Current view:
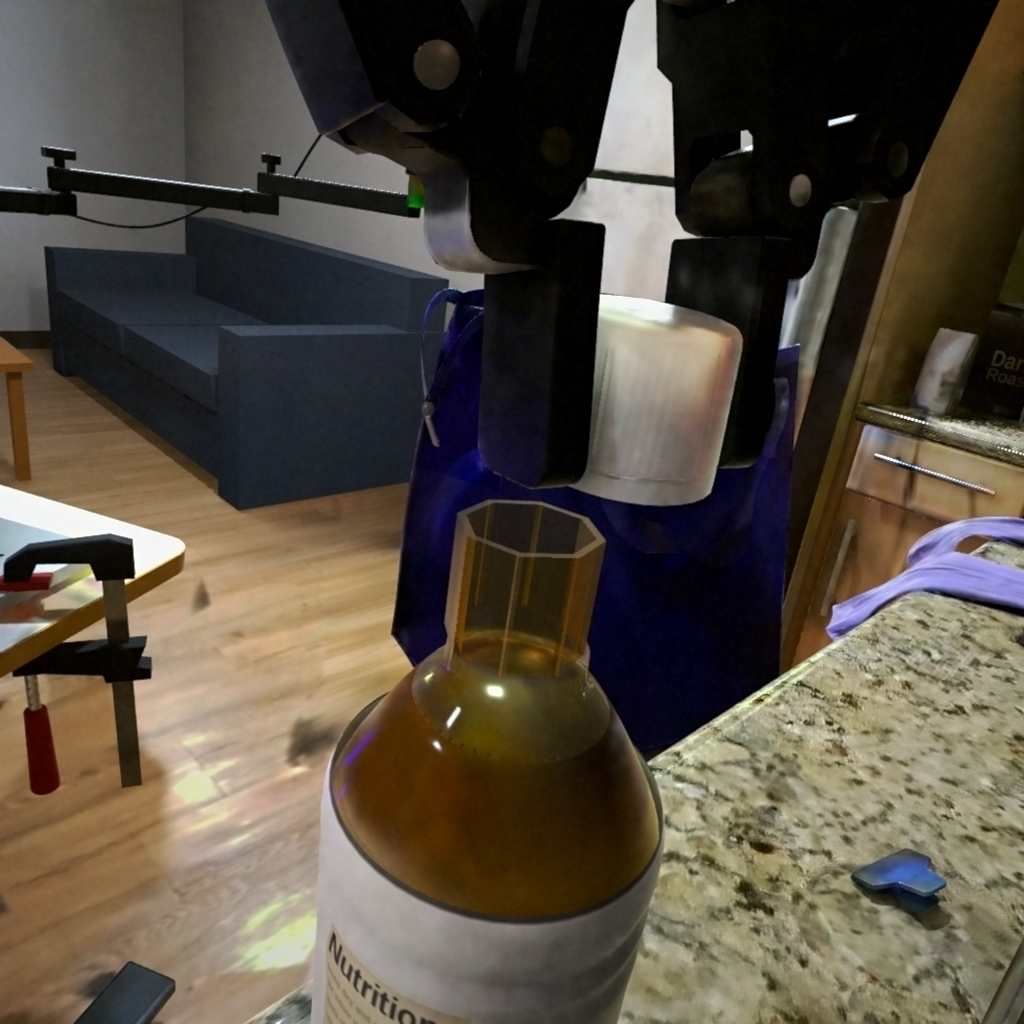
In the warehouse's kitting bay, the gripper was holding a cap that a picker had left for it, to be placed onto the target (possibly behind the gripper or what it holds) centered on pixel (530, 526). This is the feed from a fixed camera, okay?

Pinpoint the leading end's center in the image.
(620, 466)
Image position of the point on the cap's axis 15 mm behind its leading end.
(638, 378)
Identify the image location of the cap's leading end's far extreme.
(621, 437)
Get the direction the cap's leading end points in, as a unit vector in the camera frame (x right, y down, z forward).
[-0.14, 0.90, 0.41]
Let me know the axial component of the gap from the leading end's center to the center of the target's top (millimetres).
11.9
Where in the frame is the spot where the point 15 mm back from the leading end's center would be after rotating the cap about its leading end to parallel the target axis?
(637, 377)
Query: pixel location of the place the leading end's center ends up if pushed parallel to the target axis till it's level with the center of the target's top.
(607, 531)
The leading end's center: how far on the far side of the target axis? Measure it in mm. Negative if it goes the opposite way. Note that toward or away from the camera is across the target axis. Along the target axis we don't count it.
+3.7
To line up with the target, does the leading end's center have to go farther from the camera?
no
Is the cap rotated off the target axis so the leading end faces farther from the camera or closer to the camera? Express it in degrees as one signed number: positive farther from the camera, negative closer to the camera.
+3
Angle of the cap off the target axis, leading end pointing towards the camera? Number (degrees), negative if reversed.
-3
